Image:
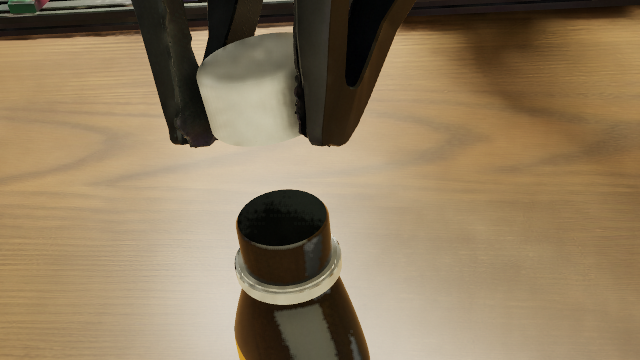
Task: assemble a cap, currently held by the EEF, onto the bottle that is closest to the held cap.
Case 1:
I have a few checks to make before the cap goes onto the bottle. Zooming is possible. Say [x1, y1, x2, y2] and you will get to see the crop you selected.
[100, 0, 430, 330]
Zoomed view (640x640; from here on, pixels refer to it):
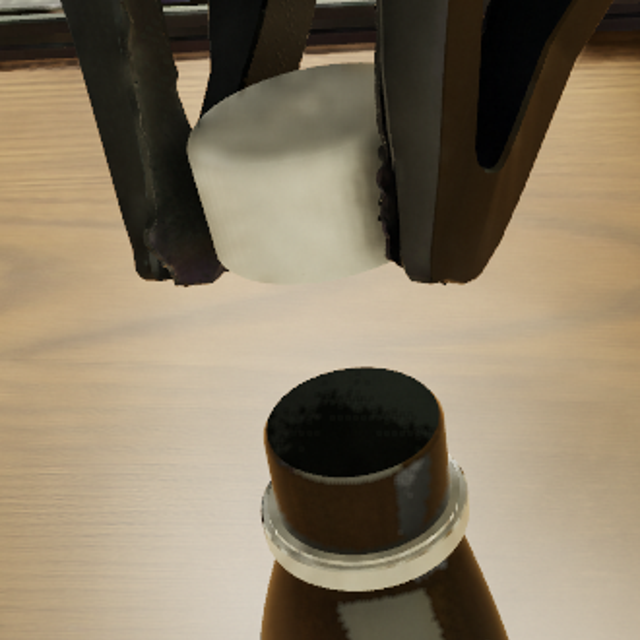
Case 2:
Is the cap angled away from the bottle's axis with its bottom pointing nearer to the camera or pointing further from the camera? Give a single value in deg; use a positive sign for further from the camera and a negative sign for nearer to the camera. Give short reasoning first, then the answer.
Bottom at (334, 222)
10 mm back along its center line: (315, 150)
If it were straight, that would be at (324, 151)
The difference has a component of 2.9 px further from the camera
At about 3.84 px/mm, that's 2.9 / 3.84 = 0.8 mm
Its top leans asin(0.8 / 10) = 5° that way, so its bottom points nearer to the camera
Final answer: -5
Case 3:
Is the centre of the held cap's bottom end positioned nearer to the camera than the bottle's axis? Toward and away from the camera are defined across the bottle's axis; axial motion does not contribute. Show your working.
Bottom at (334, 222), bottle at (352, 419)
Gap along the axis ≈ 30.4 mm
Pushed straight on, it lands at (360, 410)
Its miss has a component of 8.1 px further from the camera
Scale that way ≈ 4.5 px/mm
Offset = 8.1 / 4.5 = 1.8 mm
Final answer: no
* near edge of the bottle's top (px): (361, 479)
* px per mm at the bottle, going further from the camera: 4.5
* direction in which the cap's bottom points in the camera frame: [0.19, 0.83, 0.53]
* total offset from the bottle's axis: 2.2 mm
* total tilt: 7°
